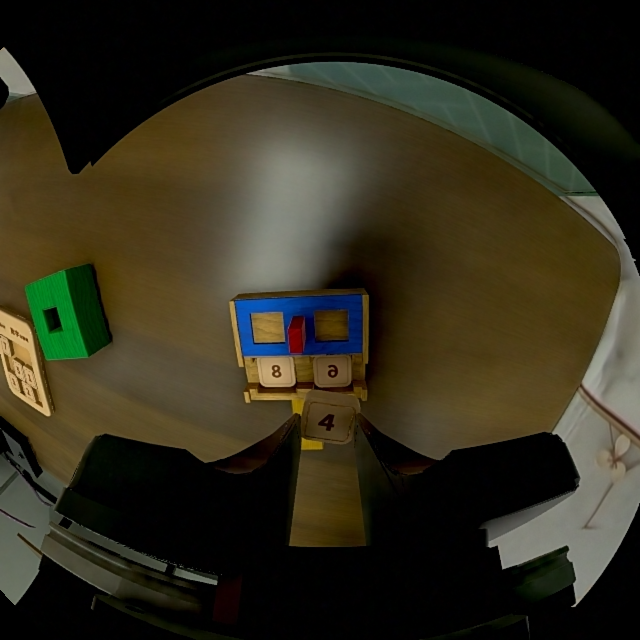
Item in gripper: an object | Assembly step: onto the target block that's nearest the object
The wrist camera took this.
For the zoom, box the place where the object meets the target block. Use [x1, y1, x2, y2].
[260, 280, 420, 440]
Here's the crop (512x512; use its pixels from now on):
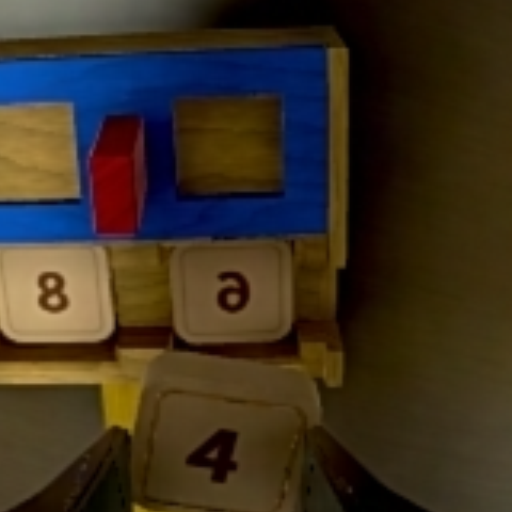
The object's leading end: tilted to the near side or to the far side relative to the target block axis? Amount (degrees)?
1° to the far side
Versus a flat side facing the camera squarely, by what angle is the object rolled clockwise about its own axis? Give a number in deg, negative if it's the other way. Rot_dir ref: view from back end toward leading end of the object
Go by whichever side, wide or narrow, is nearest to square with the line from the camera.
+11
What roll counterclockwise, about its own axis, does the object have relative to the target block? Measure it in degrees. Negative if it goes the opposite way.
-13
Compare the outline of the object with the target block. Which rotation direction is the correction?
Counterclockwise
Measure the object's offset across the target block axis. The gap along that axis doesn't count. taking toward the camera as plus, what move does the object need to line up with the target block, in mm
-8.5 mm
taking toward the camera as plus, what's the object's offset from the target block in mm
+8.5 mm
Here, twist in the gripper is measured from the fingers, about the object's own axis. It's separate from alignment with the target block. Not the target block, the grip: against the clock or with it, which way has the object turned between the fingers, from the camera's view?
with
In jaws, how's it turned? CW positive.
+12°
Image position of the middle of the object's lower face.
(220, 428)
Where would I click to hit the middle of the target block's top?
(232, 291)
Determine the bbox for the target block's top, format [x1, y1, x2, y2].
[166, 232, 294, 346]
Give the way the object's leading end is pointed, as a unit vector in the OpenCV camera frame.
[0.02, -0.30, 0.95]
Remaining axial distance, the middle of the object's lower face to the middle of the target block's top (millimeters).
64.1 mm
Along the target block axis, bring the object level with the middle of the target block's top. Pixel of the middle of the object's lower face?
(218, 258)
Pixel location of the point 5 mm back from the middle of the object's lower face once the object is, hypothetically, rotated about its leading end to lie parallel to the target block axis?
(220, 447)
